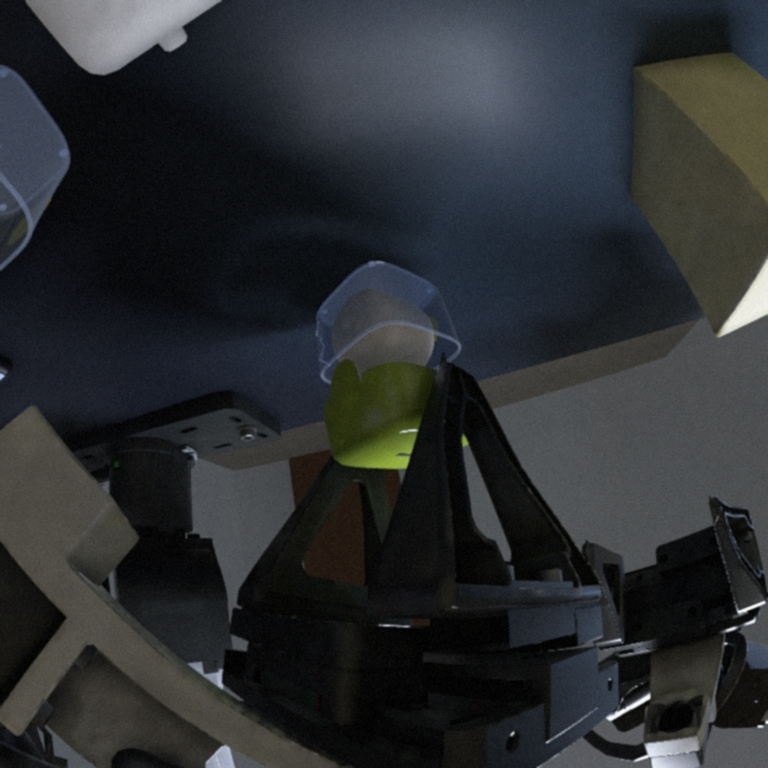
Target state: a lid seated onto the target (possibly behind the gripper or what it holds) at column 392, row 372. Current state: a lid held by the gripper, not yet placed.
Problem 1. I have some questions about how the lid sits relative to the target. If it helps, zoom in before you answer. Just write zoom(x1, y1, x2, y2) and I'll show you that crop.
zoom(310, 310, 460, 460)
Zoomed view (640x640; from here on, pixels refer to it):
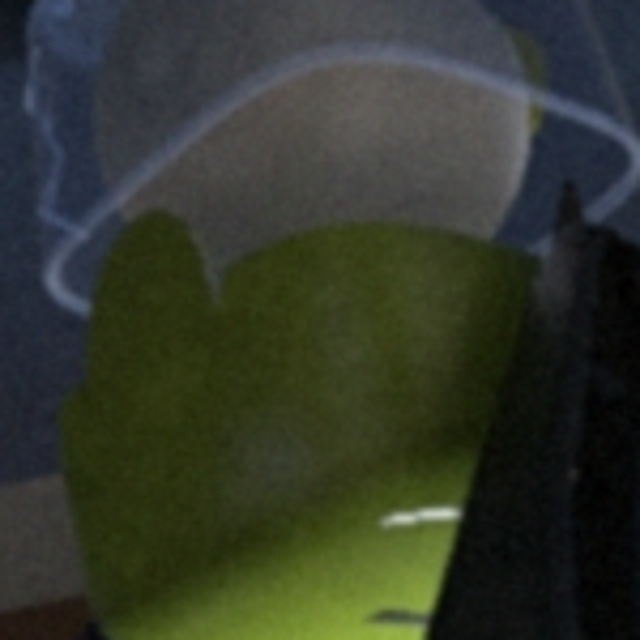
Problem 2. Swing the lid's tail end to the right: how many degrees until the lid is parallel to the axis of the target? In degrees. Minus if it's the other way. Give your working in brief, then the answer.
Leading end at (351, 276)
30 mm back along its center line: (416, 609)
If it were straight, that would be at (427, 610)
The difference has a component of 10.7 px to the left
At about 12.71 px/mm, that's 10.7 / 12.71 = 0.8 mm
Its tail end leans asin(0.8 / 30) = 2° that way, so its leading end points to the right
=> +2
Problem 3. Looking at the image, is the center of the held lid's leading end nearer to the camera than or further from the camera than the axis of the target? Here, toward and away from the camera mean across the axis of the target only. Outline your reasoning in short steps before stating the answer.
Leading end at (351, 276), target at (350, 267)
Gap along the axis ≈ 2.8 mm
Pushed straight on, it lands at (345, 248)
Its miss has a component of 19.6 px nearer to the camera
Scale that way ≈ 5.1 px/mm
Offset = 19.6 / 5.1 = 3.8 mm
=> nearer
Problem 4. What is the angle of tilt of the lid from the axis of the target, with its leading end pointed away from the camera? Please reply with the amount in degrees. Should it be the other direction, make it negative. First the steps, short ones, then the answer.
If it were straight, the lid would be seen about 64° from end-on
It's seen about 62° from end-on
Its tail end leans 64 - 62 = 2° nearer to the camera, so its leading end points further from the camera
=> +2
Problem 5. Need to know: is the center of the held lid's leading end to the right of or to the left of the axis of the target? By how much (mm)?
left, 0.1 mm
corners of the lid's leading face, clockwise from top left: (99, 247), (161, 193), (563, 301), (499, 341)
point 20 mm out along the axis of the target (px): (398, 476)
